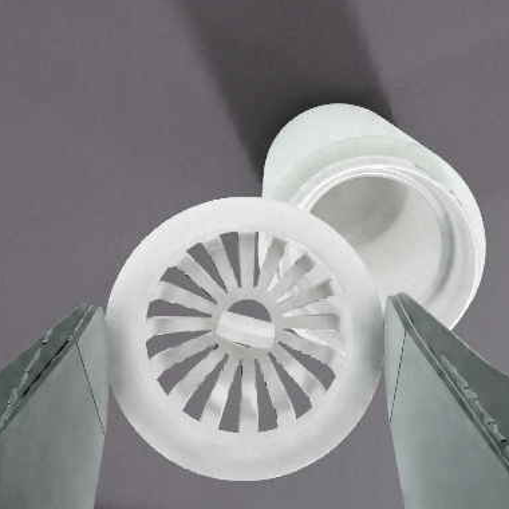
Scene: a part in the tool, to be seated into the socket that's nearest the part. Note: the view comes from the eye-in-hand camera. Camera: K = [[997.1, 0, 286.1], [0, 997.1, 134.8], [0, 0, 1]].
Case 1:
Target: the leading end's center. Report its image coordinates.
[247, 322]
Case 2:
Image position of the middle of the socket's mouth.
[378, 263]
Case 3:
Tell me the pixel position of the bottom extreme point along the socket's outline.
[377, 357]
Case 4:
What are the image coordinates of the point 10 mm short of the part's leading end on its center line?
[245, 331]
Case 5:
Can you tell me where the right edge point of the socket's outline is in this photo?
[474, 262]
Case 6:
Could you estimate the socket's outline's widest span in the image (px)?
192
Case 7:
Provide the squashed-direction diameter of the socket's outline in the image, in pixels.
187
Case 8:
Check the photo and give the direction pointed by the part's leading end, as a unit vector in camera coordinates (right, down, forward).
[-0.01, 0.04, 1.00]
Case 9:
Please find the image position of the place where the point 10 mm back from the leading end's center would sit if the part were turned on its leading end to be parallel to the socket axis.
[246, 339]
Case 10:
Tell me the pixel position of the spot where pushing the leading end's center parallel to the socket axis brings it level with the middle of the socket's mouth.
[256, 232]
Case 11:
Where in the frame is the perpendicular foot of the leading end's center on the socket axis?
[428, 367]
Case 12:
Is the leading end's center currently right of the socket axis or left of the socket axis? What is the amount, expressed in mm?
30.3 mm left
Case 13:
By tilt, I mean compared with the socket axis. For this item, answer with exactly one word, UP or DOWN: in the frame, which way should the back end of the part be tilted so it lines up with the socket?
DOWN
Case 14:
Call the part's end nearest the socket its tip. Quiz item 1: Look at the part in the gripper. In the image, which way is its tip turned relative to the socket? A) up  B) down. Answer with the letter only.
B
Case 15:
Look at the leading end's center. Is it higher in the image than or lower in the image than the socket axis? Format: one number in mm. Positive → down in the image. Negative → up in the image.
-7.9
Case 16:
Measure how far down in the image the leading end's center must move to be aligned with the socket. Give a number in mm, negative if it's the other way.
7.9
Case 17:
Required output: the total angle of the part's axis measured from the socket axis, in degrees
8
